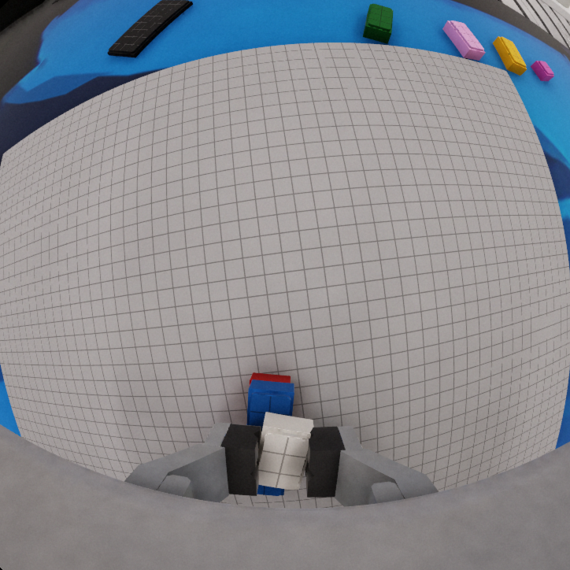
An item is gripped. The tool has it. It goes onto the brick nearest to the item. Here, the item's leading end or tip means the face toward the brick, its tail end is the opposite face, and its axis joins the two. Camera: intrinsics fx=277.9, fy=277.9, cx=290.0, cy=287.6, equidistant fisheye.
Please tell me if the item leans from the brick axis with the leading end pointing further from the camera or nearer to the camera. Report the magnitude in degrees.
Nearer, 1°

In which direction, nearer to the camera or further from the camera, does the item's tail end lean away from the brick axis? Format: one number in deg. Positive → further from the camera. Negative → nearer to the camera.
1

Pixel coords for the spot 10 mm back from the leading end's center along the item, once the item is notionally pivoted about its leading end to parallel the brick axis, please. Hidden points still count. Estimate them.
[281, 460]

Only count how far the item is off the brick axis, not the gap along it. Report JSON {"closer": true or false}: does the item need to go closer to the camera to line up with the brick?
{"closer": false}

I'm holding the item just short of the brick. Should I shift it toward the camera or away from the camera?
I should shift it away from the camera.

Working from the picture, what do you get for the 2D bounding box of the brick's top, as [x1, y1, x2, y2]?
[246, 393, 291, 497]

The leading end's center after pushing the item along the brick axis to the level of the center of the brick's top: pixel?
[283, 440]

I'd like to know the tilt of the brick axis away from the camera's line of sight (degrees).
34°

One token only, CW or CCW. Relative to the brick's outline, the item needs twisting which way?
CCW

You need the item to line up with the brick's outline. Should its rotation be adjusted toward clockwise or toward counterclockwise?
It should be adjusted toward counterclockwise.

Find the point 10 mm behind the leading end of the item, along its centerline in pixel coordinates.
[282, 461]

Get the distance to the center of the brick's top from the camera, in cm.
10.6 cm

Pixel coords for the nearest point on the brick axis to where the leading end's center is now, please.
[265, 456]

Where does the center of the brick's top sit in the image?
[266, 451]

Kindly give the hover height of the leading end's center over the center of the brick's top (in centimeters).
0.32 cm

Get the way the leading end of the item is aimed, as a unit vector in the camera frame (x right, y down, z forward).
[0.00, -0.02, 1.00]

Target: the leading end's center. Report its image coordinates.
[282, 444]

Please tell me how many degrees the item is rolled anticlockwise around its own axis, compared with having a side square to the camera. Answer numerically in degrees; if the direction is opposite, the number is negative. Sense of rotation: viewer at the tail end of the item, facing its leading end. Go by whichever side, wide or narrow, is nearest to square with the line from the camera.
-8
